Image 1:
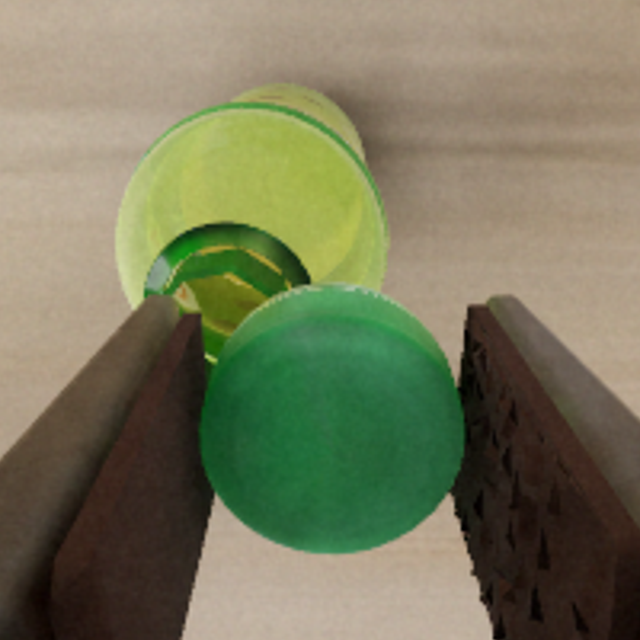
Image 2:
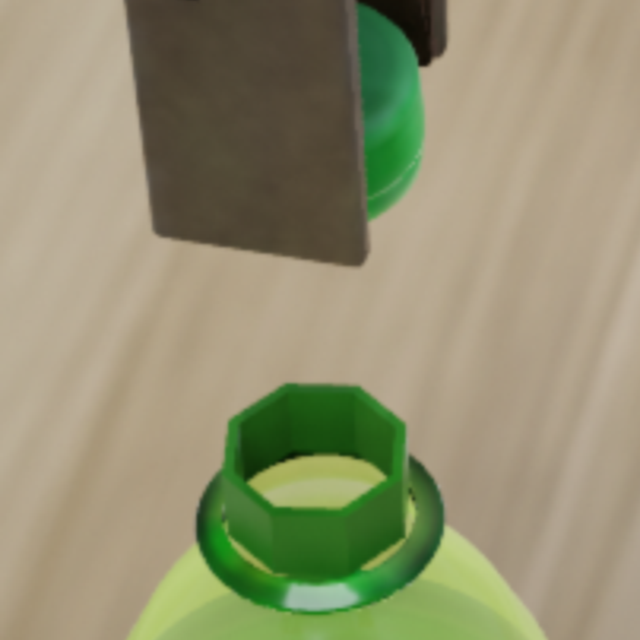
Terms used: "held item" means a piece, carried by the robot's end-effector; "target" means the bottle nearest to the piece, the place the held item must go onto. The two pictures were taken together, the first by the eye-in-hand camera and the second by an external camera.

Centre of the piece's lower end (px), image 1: x=331, y=394
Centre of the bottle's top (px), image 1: x=221, y=335
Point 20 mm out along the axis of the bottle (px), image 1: x=203, y=381
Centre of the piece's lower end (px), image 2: x=308, y=155
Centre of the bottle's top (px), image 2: x=315, y=448
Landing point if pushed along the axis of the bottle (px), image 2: x=321, y=341
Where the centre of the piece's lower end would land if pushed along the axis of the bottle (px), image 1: x=331, y=311

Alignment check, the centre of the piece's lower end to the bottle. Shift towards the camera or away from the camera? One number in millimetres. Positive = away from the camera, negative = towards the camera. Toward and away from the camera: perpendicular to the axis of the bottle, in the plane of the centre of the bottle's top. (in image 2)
-19.1

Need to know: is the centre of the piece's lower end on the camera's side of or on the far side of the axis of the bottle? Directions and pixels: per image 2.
Far side

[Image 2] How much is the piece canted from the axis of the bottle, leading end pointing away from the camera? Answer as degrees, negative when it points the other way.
-0.6
